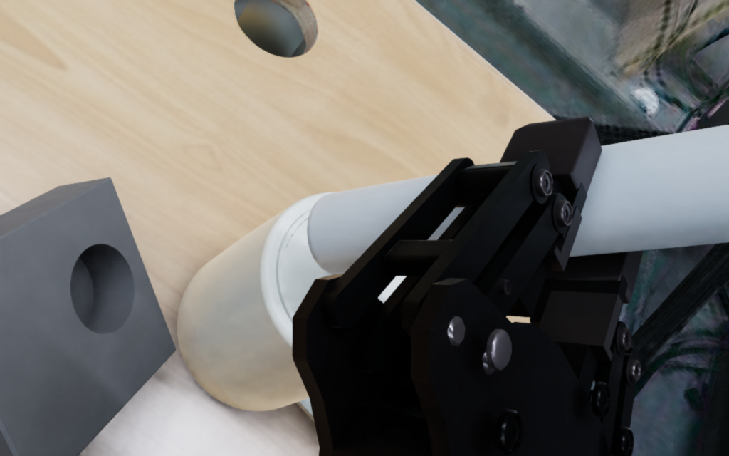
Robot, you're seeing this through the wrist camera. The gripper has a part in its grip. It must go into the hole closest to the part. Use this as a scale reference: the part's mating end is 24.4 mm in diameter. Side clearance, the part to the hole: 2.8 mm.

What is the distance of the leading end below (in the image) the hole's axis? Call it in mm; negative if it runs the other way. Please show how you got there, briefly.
Leading end at (332, 235), hole at (104, 288)
Gap along the axis ≈ 83.7 mm
Pushed straight in, it lands at (102, 262)
Its miss has a component of 26.3 px toward the top of the picture
Scale that way ≈ 2.99 px/mm
Offset = 26.3 / 2.99 = 8.8 mm
Answer: -8.8

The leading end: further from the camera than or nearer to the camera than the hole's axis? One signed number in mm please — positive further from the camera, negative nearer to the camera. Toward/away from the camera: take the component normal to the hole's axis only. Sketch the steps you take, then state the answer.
Leading end at (332, 235), hole at (104, 288)
Gap along the axis ≈ 83.7 mm
Pushed straight in, it lands at (102, 262)
Its miss has a component of 0.2 px further from the camera
Scale that way ≈ 2.11 px/mm
Offset = 0.2 / 2.11 = 0.1 mm
Answer: 0.1

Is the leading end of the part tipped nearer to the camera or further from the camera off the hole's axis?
Further
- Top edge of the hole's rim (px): (99, 243)
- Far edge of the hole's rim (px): (134, 284)
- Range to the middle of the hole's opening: 23.9 cm
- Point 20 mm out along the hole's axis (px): (154, 283)
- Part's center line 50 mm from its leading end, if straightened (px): (503, 214)
